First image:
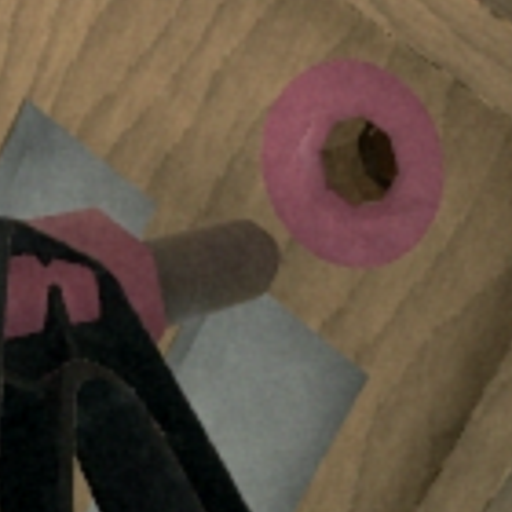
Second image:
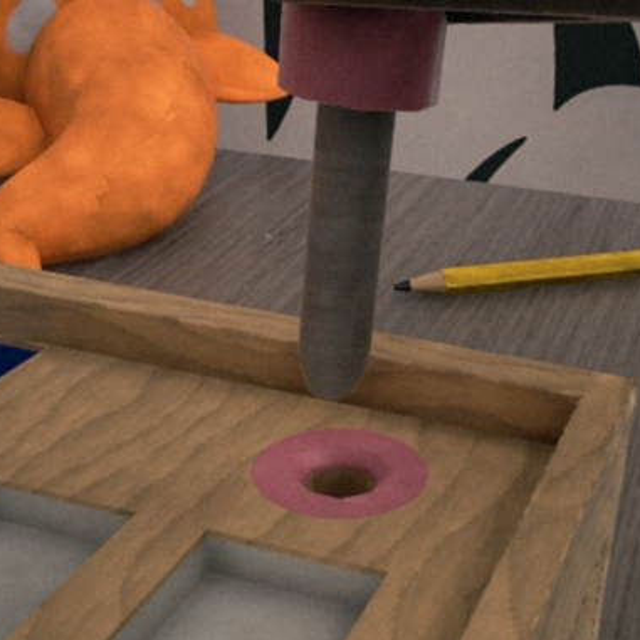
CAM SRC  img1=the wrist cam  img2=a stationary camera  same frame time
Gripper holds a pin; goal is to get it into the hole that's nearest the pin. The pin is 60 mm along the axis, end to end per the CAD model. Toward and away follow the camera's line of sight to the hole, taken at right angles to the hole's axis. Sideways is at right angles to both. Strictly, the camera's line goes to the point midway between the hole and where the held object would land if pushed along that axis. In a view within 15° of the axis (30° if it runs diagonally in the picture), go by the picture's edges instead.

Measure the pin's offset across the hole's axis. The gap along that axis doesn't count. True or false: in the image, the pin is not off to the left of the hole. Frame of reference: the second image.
False

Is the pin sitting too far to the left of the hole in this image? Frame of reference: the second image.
Yes

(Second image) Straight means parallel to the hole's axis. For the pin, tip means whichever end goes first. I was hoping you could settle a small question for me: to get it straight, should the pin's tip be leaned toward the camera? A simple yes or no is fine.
No

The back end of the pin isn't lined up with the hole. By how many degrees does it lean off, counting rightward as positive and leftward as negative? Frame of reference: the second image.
+4°

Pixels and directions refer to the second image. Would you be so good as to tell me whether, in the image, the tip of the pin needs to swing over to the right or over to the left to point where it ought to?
It needs to swing 4° over to the right.

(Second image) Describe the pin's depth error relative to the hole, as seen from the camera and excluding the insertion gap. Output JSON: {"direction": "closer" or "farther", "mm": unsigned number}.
{"direction": "closer", "mm": 7}

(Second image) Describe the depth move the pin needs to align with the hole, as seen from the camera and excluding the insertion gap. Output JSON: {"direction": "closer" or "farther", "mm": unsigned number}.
{"direction": "farther", "mm": 7}
